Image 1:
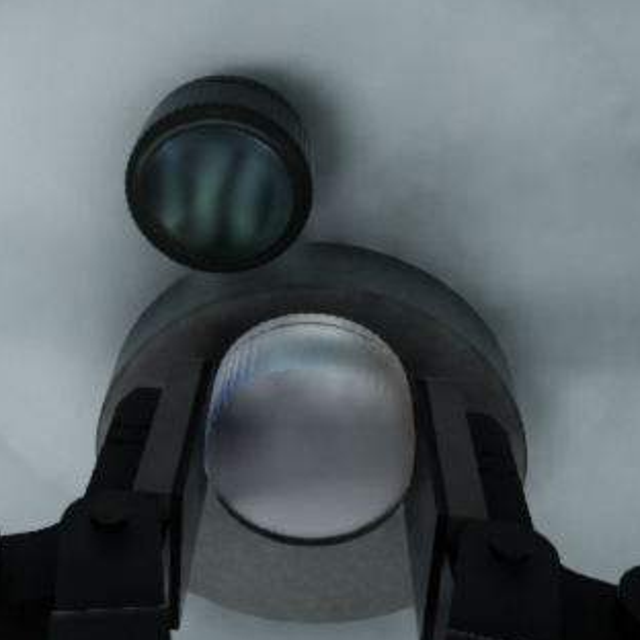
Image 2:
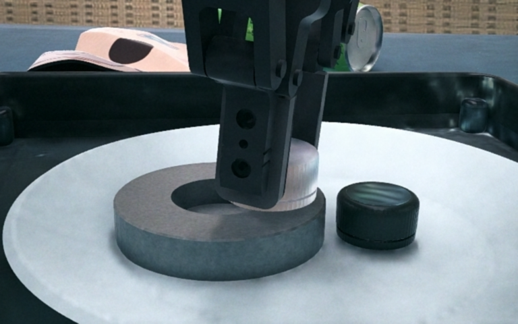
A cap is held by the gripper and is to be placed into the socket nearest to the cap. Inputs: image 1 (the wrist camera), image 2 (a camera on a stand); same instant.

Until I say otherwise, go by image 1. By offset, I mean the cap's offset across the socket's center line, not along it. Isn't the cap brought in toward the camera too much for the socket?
Yes
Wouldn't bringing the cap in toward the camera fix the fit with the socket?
No
